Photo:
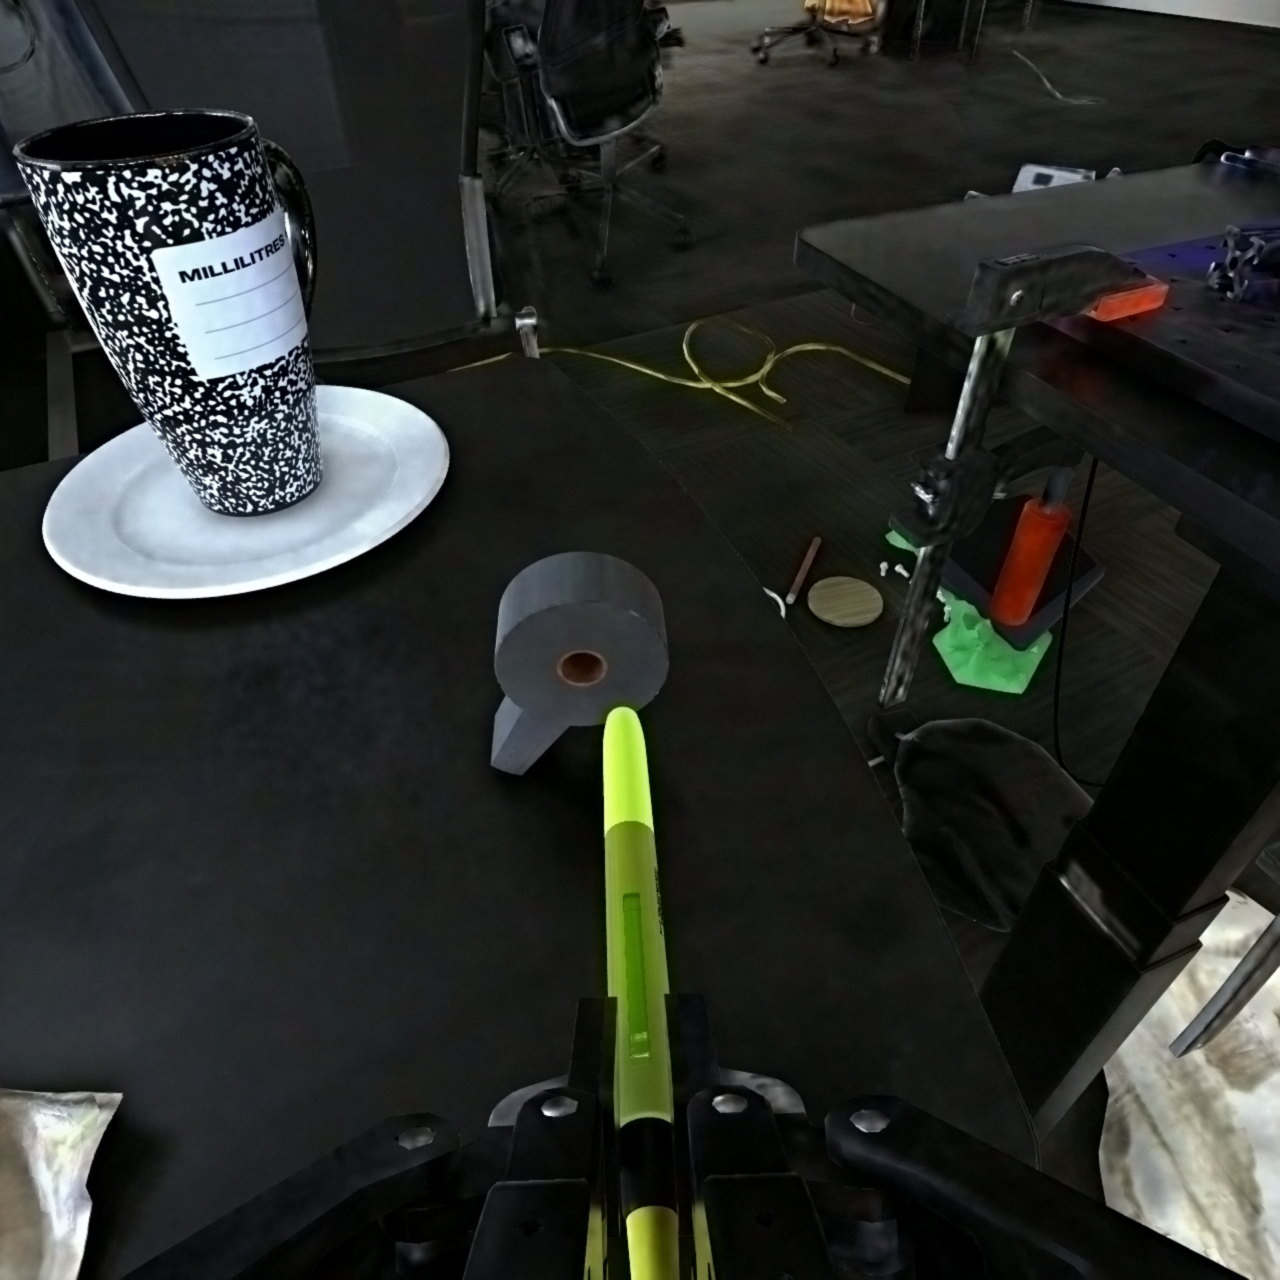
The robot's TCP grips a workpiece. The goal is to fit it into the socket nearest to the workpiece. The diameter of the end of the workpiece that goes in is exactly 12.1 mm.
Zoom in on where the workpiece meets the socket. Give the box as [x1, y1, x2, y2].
[530, 640, 780, 890]
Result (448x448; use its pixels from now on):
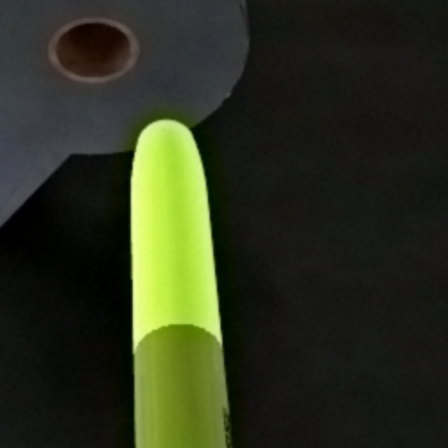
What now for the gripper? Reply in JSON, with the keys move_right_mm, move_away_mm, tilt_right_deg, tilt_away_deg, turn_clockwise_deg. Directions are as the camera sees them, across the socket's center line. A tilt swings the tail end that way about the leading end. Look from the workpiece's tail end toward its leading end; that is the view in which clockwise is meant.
{"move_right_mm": -11.6, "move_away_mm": -3.8, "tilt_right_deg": 0, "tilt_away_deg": 11, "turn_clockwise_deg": 0}
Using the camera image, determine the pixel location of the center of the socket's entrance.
x=93, y=50
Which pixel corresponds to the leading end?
x=165, y=138
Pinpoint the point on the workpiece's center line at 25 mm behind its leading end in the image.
x=171, y=235
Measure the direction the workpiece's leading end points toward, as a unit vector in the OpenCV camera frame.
[-0.05, -0.52, 0.85]
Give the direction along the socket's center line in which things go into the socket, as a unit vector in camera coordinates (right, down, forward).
[-0.06, -0.67, 0.74]
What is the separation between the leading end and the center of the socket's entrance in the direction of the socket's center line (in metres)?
0.018
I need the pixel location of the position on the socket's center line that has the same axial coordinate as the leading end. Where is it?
x=94, y=125
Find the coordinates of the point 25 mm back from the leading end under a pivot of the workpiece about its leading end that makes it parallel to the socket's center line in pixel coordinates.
x=172, y=257
